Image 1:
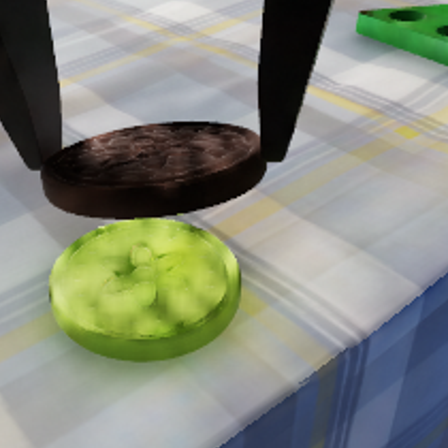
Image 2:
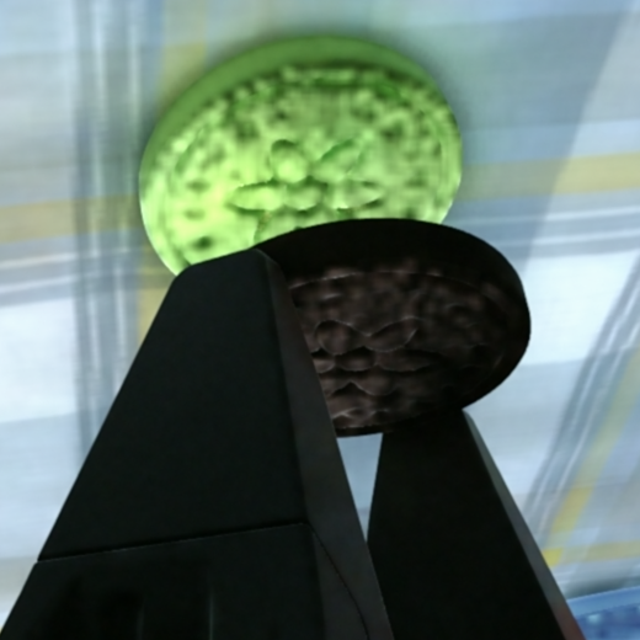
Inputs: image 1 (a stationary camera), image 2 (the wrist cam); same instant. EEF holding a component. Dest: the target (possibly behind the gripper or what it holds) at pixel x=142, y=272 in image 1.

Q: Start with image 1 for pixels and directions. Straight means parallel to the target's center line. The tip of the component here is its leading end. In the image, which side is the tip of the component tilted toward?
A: Right

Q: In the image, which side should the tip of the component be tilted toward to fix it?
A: Left

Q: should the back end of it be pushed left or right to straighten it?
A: right

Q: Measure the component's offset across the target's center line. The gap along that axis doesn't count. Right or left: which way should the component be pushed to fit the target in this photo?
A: It should be pushed to the left.

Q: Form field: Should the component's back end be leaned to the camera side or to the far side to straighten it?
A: The back end should be leaned 12° to the camera side.

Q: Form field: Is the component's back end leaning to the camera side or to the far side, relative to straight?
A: The back end leans 12° to the far side.

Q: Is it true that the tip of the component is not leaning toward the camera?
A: No

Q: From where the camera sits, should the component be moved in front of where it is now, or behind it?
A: behind

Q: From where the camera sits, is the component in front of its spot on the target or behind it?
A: in front
